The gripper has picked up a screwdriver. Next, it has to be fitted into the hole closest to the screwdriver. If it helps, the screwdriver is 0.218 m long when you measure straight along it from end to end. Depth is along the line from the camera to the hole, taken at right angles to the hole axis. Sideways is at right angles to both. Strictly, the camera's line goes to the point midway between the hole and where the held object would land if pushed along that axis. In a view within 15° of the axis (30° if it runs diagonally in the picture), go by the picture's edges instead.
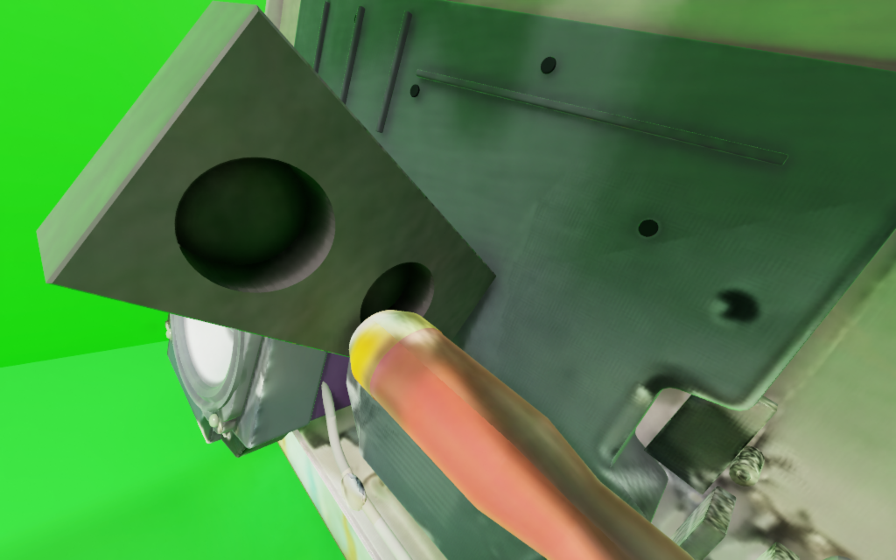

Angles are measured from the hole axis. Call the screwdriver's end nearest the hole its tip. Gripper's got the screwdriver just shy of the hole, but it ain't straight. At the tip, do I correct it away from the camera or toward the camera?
Away
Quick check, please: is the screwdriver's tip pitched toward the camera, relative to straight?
Yes
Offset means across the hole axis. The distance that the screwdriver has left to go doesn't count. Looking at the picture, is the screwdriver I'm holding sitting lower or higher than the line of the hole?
lower
